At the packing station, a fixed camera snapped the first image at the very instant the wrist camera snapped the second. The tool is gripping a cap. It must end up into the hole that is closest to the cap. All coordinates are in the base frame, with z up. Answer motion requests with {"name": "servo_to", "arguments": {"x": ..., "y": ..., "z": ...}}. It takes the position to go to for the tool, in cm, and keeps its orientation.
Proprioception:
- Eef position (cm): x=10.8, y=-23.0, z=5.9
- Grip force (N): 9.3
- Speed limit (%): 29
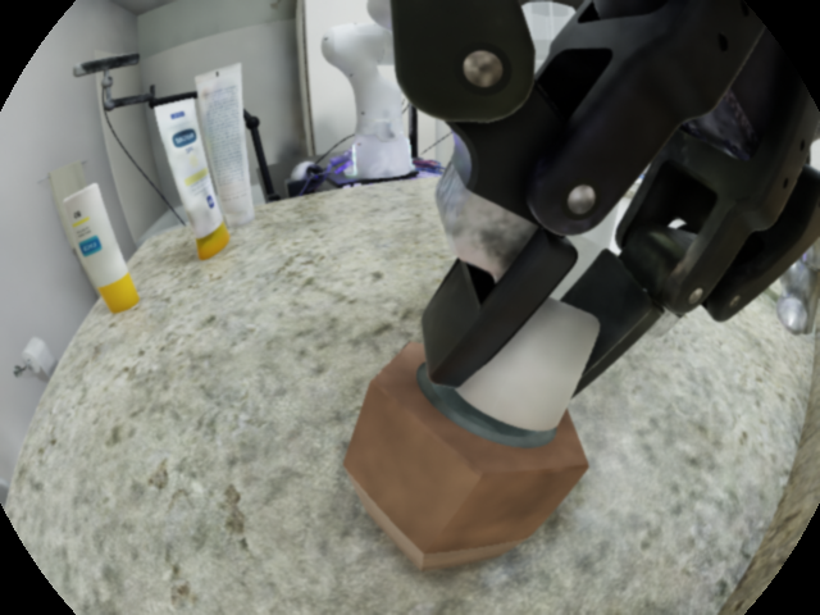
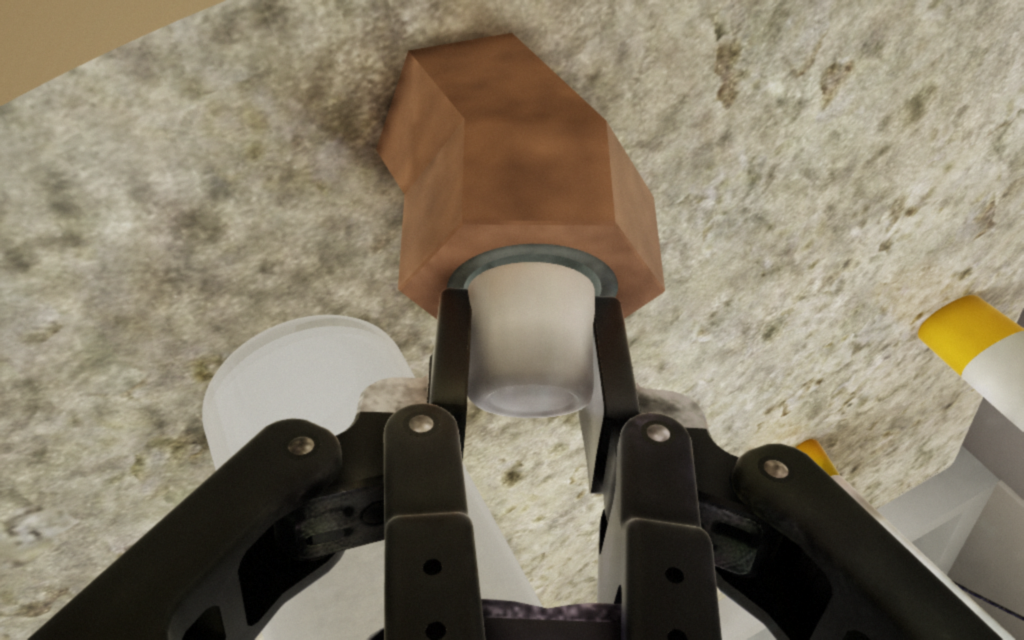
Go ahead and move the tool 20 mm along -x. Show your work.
Now at x=10.8, y=-23.0, z=5.9
Move by x=-2.0, y=0.0, z=0.0
x: 10.8 - 2.0 = 8.8
y: -23.0 + 0.0 = -23.0
z: 5.9 + 0.0 = 5.9
Answer: {"name": "servo_to", "arguments": {"x": 8.8, "y": -23.0, "z": 5.9}}
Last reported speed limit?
29%
